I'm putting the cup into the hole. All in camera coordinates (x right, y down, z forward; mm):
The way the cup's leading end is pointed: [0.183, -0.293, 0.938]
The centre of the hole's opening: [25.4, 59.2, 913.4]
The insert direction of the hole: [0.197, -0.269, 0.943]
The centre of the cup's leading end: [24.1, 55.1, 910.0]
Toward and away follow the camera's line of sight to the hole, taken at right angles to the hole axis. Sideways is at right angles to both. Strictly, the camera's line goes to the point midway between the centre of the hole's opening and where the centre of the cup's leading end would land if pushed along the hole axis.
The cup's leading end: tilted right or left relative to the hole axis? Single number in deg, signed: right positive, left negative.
-1

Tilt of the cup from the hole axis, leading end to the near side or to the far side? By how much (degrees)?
near side, 1 deg

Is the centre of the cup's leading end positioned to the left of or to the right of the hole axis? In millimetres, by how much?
left, 3 mm

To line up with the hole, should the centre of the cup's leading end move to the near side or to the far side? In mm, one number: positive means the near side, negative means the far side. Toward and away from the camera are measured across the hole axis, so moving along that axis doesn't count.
-4
